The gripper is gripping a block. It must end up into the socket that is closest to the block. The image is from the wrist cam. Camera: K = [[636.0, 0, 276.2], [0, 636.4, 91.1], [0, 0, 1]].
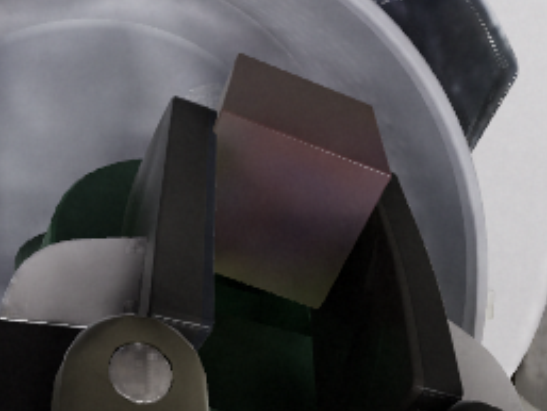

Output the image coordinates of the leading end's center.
(247, 235)
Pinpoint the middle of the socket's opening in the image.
(235, 264)
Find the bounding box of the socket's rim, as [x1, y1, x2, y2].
[162, 200, 314, 337]
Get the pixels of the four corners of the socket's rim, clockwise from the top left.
(167, 200), (290, 238), (314, 337), (162, 297)
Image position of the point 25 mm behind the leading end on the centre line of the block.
(307, 107)
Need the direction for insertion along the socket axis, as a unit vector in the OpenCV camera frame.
[-0.43, 0.84, 0.32]
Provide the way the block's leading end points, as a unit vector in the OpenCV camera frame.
[-0.38, 0.86, 0.34]
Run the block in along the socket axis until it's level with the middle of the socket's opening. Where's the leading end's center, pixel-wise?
(229, 269)
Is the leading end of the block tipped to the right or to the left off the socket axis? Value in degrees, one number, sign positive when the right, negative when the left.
3
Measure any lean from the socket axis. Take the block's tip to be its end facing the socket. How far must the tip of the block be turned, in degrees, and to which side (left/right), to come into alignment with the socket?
3 degrees, left
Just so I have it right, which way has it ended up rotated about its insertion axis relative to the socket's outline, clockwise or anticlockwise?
Clockwise
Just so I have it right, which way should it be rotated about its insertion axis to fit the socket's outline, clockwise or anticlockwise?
Anticlockwise
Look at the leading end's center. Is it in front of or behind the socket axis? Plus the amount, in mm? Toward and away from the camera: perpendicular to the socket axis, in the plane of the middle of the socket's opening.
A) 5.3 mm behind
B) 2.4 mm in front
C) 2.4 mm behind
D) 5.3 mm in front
B
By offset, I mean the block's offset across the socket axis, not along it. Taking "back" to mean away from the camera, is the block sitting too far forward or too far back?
too far forward
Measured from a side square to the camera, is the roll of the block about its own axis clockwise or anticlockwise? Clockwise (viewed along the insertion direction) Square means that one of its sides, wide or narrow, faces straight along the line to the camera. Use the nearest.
anticlockwise
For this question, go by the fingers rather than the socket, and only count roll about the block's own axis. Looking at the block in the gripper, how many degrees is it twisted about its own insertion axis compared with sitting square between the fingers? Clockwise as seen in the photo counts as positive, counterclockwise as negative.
10°
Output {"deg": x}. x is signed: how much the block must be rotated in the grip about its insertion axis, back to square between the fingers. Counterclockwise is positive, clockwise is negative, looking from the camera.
{"deg": 10}
